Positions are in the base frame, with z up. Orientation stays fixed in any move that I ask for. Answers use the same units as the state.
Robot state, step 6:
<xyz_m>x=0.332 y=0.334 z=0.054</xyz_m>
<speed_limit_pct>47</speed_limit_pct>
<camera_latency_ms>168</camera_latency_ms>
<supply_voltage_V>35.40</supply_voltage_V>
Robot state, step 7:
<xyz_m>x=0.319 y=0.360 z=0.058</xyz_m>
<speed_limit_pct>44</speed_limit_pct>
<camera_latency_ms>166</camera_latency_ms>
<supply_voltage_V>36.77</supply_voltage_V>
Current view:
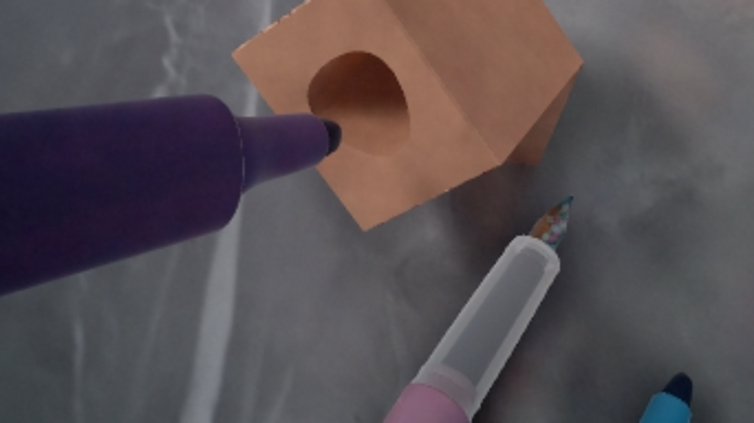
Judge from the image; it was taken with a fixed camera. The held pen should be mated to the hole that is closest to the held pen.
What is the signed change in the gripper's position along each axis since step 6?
x=-0.013 y=0.026 z=0.004
